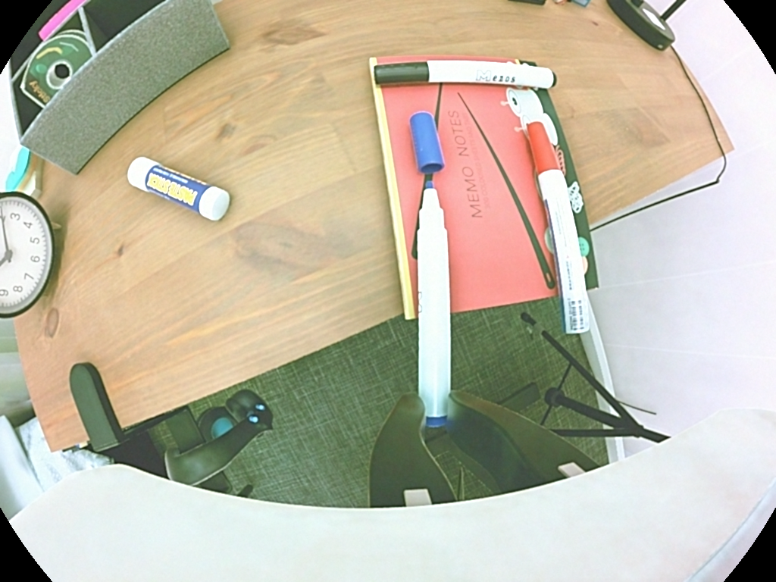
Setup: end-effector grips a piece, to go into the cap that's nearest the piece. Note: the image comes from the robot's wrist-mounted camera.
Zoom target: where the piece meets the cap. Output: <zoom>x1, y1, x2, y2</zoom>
<zoom>370, 150, 470, 250</zoom>
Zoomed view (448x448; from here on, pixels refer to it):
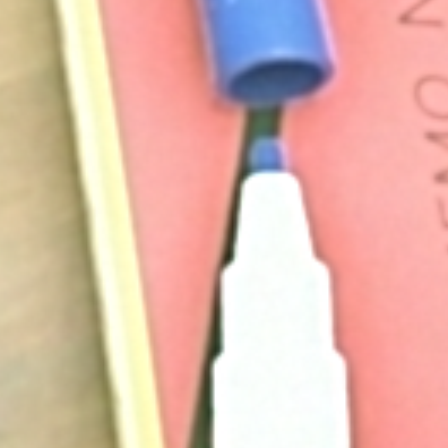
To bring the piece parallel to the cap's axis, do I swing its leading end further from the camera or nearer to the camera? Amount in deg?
nearer, 7°
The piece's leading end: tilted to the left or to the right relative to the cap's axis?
right
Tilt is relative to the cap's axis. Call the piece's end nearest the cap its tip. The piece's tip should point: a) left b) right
a
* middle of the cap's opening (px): [276, 81]
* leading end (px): [267, 143]
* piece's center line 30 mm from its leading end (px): [278, 373]
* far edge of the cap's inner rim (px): [279, 101]
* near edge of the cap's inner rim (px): [272, 60]
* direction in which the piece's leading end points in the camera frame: [0.00, -0.99, 0.16]
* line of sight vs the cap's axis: 65°
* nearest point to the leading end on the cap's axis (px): [286, 135]
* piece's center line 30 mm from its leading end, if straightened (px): [308, 379]
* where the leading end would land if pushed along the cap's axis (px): [257, 90]
